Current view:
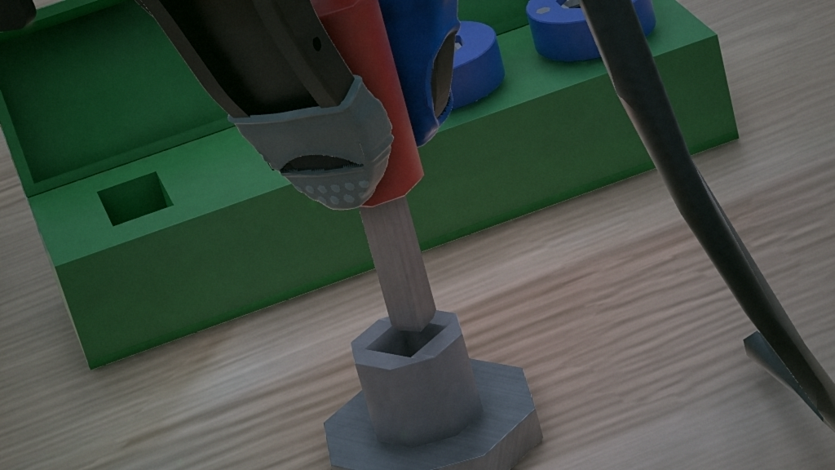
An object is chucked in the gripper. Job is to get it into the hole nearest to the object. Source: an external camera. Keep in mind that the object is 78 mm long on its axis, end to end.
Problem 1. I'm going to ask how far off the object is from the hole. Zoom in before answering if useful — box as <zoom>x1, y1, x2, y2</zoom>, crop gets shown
<zoom>310, 200, 520, 410</zoom>
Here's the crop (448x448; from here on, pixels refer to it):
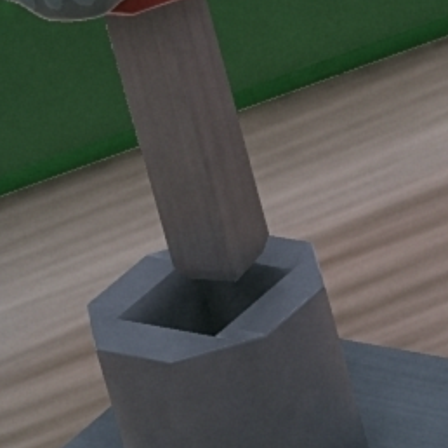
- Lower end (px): [225, 266]
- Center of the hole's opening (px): [204, 294]
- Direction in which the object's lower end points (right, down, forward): [0.23, 0.87, 0.44]
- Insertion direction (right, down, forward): [0.24, 0.87, 0.44]
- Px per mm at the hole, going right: 9.8
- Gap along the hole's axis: 2.0 mm
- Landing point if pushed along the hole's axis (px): [230, 283]
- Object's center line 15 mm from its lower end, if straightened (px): [190, 138]

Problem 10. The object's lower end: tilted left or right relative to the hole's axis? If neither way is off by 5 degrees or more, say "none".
none

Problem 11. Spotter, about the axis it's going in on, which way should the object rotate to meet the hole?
Clockwise

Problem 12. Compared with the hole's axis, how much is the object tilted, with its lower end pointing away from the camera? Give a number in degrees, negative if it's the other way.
0

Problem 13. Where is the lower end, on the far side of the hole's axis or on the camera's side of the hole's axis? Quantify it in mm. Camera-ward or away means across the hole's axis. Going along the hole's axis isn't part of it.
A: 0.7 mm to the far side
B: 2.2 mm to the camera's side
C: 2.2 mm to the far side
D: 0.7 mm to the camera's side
A

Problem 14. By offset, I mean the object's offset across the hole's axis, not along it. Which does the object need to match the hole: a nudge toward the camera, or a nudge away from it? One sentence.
It needs a nudge toward the camera.
